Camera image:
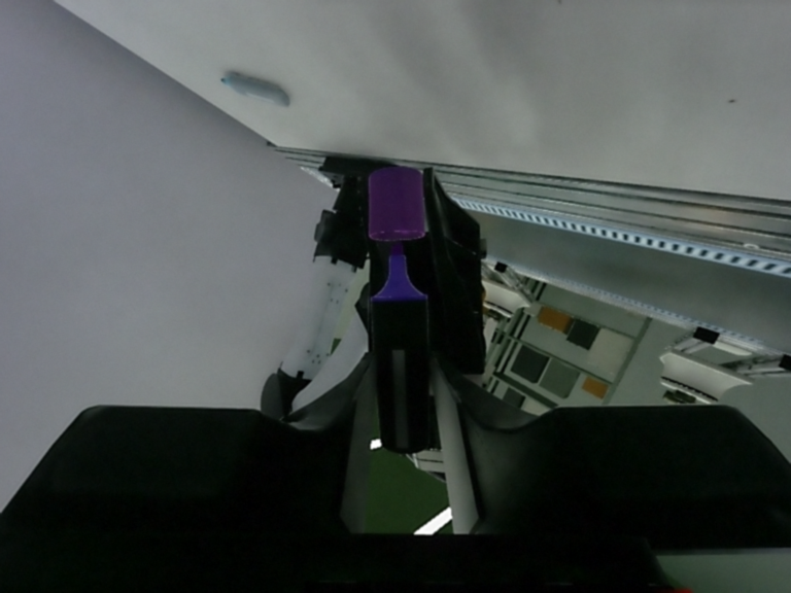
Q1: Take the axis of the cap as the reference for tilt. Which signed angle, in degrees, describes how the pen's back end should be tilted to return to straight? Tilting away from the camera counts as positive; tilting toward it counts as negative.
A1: -6°

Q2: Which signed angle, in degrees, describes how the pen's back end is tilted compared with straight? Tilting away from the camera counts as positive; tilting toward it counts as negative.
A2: +6°

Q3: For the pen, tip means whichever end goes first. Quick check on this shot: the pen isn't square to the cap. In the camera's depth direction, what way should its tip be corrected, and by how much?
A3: Away from the camera, 6°
